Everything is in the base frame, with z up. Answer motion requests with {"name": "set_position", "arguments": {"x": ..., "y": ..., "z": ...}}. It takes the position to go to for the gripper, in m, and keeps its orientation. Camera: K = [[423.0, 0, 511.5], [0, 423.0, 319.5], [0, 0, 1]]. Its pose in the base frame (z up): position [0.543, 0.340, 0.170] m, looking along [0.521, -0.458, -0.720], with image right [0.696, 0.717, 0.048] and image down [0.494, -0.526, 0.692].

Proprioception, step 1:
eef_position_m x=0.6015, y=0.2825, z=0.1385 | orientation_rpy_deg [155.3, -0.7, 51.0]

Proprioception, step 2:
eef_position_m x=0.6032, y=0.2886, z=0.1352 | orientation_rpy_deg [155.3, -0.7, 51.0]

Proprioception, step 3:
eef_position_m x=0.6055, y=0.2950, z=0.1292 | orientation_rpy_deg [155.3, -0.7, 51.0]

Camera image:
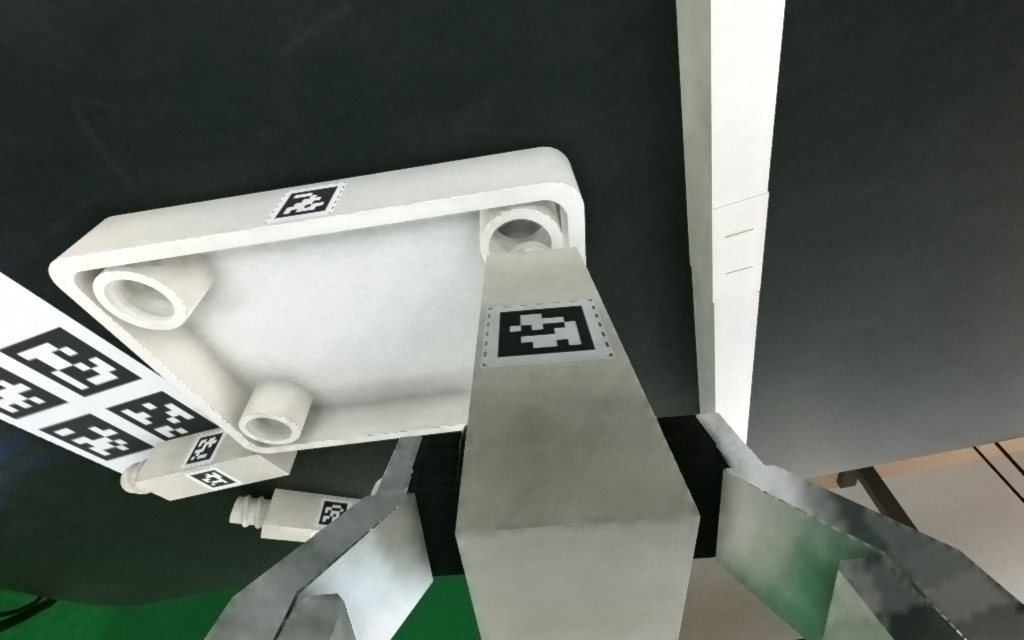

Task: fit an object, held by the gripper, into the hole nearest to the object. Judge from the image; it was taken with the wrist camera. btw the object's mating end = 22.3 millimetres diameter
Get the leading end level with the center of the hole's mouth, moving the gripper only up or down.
{"name": "set_position", "arguments": {"x": 0.6055, "y": 0.2950, "z": 0.1267}}

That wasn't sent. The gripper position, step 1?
x=0.6015, y=0.2825, z=0.1385
